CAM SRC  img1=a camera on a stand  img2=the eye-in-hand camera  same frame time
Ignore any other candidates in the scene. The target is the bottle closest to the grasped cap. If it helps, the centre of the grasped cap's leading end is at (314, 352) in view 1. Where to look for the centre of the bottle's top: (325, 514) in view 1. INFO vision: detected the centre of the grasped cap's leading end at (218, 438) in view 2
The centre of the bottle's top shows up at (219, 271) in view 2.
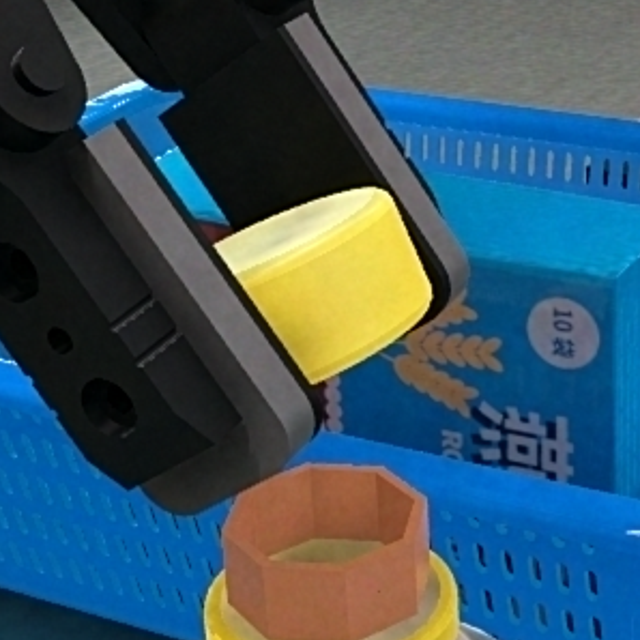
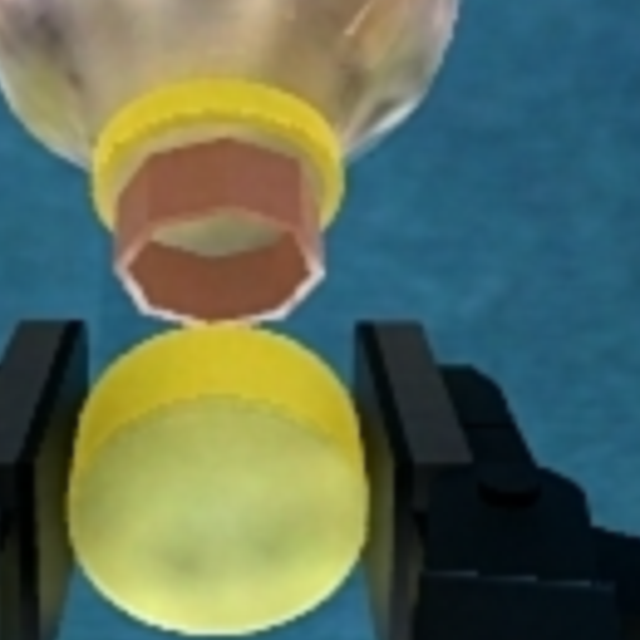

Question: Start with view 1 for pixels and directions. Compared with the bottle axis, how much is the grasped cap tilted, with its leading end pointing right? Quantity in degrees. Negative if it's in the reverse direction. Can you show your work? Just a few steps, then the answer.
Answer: Leading end at (314, 352)
10 mm back along its center line: (277, 270)
If it were straight, that would be at (308, 269)
The difference has a component of 31.6 px left
At about 9.26 px/mm, that's 31.6 / 9.26 = 3.4 mm
Its back end leans asin(3.4 / 10) = 20° that way, so its leading end points right
Final answer: 20
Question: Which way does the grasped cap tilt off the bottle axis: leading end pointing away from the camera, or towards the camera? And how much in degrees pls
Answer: 13° towards
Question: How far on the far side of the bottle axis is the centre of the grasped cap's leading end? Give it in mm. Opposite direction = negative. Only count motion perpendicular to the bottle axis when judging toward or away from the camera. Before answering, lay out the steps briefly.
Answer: View 1: leading end at (314, 352), bottle at (325, 514)
View 2: leading end at (218, 438), bottle at (219, 271)
Let g be the gap along the axis, d the offset away from view 1's camera, and s the offset to the right in view 1
s ≈ 0.0 mm
In view 1 it looks 17.8 mm out along the axis: 0.85 g + 0.53 d = 17.8
In view 2 it looks -0.4 mm across the axis (right is positive): 0.85 d + 0.52 s = -0.4
Solving: g = 21.2 mm, d = -0.5 mm
Final answer: -0.5
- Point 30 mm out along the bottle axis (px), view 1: (308, 278)
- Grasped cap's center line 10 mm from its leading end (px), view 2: (218, 500)
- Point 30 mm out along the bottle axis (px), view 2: (223, 513)
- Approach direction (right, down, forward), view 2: [-0.04, -0.74, 0.68]
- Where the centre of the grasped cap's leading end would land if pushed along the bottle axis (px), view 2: (215, 272)
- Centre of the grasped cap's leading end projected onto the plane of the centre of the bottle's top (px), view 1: (325, 516)
